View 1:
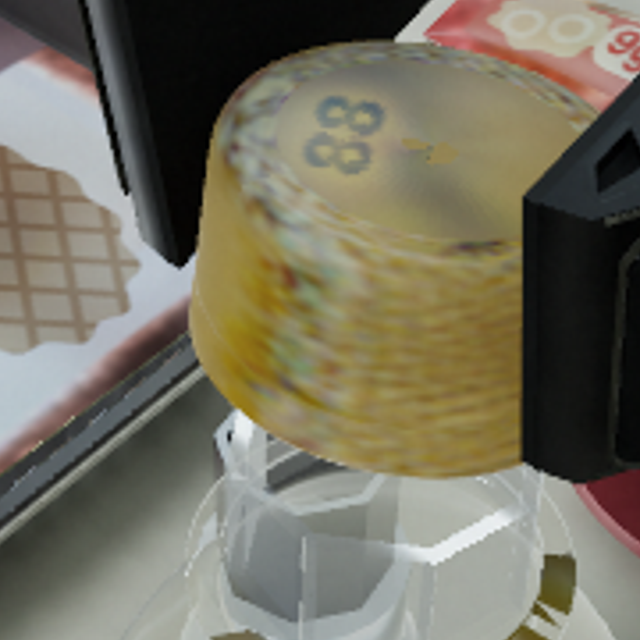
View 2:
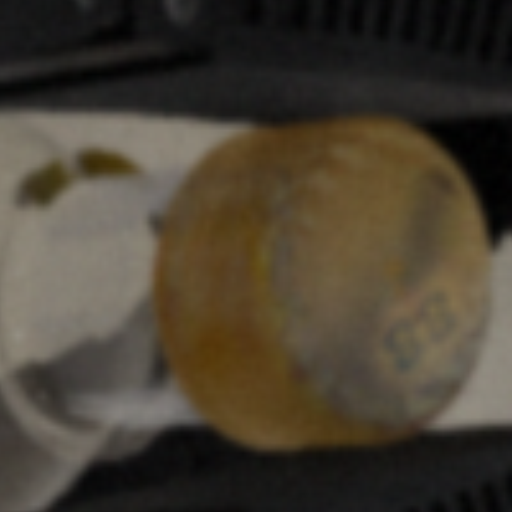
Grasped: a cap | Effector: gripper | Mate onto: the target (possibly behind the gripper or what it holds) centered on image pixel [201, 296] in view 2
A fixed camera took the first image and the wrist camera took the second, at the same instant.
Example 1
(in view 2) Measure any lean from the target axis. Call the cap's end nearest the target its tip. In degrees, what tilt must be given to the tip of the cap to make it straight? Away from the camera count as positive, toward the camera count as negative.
-9°
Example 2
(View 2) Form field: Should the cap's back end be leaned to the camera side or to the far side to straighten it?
The back end should be leaned 9° to the far side.
